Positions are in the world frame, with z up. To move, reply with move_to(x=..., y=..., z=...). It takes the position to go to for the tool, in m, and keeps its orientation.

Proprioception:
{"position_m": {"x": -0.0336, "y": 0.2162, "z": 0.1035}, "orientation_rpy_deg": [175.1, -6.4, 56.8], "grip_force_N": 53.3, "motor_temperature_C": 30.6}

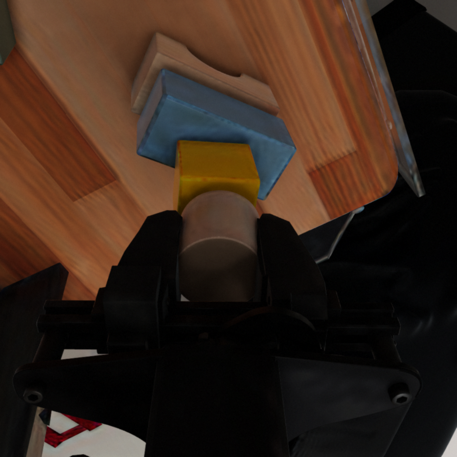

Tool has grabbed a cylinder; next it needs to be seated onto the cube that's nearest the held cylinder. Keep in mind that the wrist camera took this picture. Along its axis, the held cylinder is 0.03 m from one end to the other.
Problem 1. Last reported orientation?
[175.1, -6.4, 56.8]
